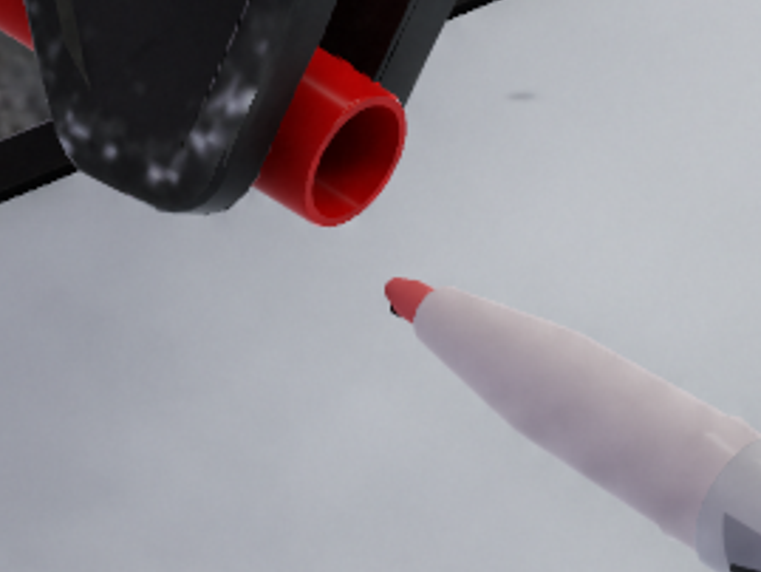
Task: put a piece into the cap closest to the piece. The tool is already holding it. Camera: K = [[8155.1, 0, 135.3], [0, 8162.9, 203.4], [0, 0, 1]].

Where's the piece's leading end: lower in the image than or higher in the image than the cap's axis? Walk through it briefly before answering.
Leading end at (388, 285), cap at (356, 161)
Gap along the axis ≈ 5.7 mm
Pushed straight in, it lands at (328, 247)
Its miss has a component of 86.9 px toward the bottom of the picture
Scale that way ≈ 14.4 px/mm
Offset = 86.9 / 14.4 = 6.0 mm
=> Lower

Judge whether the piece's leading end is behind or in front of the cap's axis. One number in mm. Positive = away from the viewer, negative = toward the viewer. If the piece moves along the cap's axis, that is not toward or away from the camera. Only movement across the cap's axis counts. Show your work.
Leading end at (388, 285), cap at (356, 161)
Gap along the axis ≈ 5.7 mm
Pushed straight in, it lands at (328, 247)
Its miss has a component of 22.8 px away from the viewer
Scale that way ≈ 7.47 px/mm
Offset = 22.8 / 7.47 = 3.1 mm
=> 3.1
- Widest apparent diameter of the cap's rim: 127 px
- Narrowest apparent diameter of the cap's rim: 65 px
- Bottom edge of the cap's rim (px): (321, 215)
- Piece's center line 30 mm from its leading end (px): (712, 483)
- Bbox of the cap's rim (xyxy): [311, 104, 399, 217]
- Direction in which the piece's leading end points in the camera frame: [-0.71, -0.44, 0.55]
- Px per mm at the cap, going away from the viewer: 7.5
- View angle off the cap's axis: 59°
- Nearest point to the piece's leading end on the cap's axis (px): (416, 199)
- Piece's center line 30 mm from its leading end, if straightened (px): (711, 492)
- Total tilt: 1°
